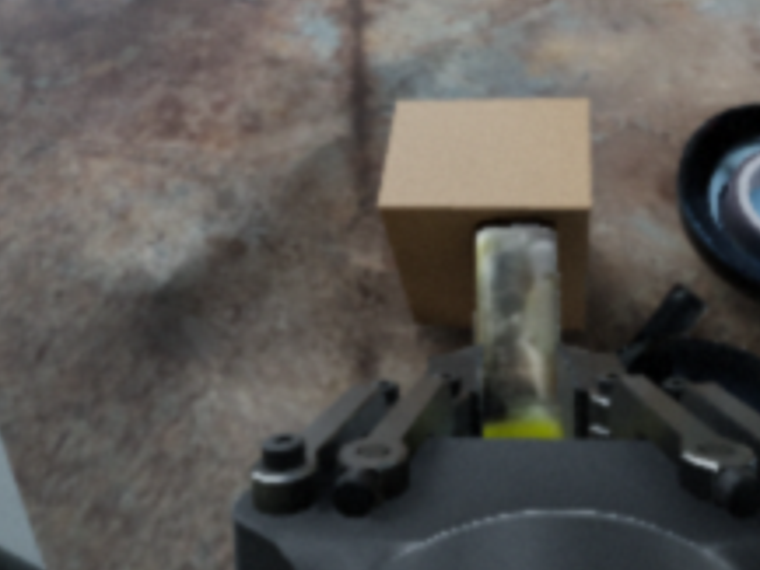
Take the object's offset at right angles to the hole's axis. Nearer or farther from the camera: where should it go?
farther

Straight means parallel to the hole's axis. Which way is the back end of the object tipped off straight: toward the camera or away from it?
The back end is tipped away from the camera.

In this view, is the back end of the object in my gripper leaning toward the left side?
No

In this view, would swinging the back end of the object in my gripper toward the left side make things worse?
No

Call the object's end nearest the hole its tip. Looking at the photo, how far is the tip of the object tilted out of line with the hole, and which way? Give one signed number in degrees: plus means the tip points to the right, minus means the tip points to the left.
-5°
